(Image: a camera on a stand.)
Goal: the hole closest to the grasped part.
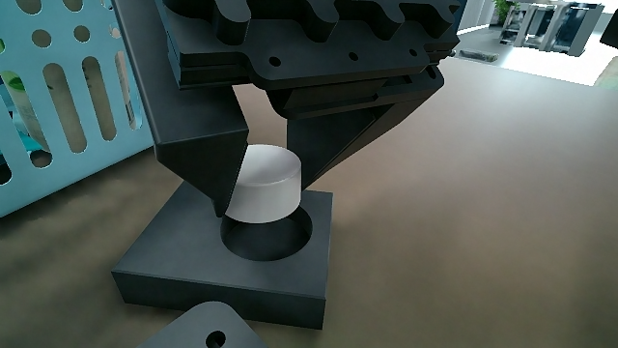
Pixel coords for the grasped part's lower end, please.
(260, 197)
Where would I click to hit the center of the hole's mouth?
(267, 225)
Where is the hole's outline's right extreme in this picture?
(312, 222)
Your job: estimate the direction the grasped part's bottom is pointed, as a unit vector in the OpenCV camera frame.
[-0.04, 0.86, 0.50]
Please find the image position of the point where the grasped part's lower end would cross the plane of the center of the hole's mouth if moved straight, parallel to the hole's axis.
(260, 206)
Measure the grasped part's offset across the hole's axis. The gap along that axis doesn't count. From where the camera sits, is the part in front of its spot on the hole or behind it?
behind
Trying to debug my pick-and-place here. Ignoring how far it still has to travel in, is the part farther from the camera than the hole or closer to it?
Farther
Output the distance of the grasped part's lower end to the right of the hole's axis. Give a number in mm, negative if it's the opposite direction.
-2.8
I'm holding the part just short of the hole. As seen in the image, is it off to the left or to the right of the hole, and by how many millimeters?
To the left, 2.8 mm
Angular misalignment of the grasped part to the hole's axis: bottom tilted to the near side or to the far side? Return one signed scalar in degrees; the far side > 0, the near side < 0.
-3
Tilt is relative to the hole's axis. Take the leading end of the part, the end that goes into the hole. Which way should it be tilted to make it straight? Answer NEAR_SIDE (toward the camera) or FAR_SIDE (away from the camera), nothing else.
FAR_SIDE
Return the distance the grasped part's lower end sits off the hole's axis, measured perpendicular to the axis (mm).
14.5
